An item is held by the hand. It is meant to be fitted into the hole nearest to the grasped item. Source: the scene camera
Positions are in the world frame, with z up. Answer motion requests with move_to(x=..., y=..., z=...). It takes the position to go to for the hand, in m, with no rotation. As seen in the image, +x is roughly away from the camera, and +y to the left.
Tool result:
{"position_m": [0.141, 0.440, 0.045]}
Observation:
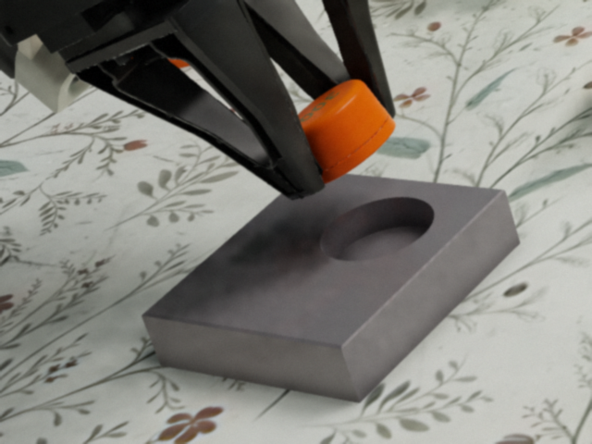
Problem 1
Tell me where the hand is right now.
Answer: [0.141, 0.440, 0.045]
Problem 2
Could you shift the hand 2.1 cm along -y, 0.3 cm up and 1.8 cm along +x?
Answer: move_to(x=0.159, y=0.419, z=0.048)
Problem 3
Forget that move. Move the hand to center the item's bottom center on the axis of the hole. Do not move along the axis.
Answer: move_to(x=0.143, y=0.441, z=0.045)
